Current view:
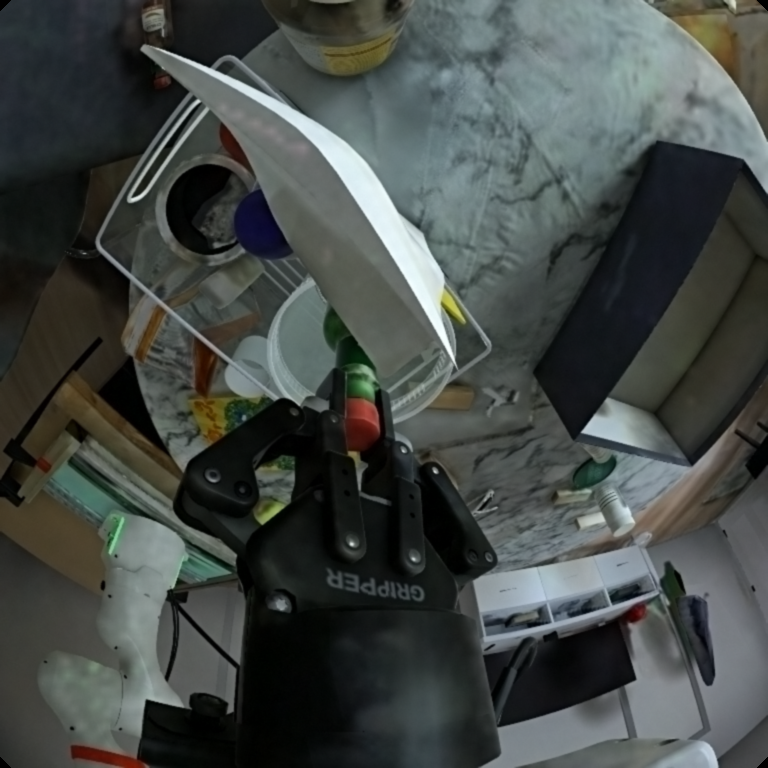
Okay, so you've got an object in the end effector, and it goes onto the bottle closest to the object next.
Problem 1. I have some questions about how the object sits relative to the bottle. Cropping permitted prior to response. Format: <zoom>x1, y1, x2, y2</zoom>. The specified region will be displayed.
<zoom>300, 350, 400, 450</zoom>
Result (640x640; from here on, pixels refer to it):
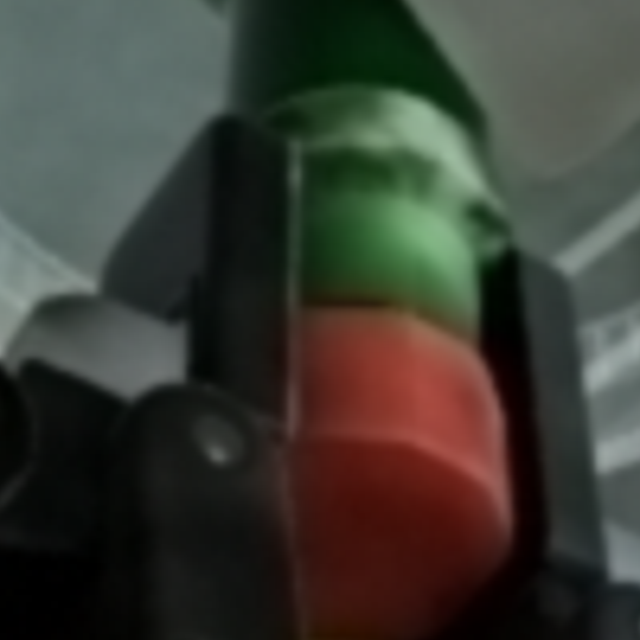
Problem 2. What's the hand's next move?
Move the object 1.6 mm further from the camera. Then slide it straight on.
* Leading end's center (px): [349, 417]
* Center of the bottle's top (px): [352, 397]
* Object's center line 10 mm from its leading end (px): [350, 507]
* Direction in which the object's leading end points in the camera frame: [-0.07, -0.61, 0.79]
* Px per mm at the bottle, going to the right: 12.5
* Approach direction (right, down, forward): [-0.06, -0.61, 0.79]
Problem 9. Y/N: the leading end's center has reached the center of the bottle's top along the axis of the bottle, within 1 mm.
No
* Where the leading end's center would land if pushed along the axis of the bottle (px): [349, 382]
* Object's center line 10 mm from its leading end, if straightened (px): [349, 506]
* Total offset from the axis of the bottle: 1.6 mm
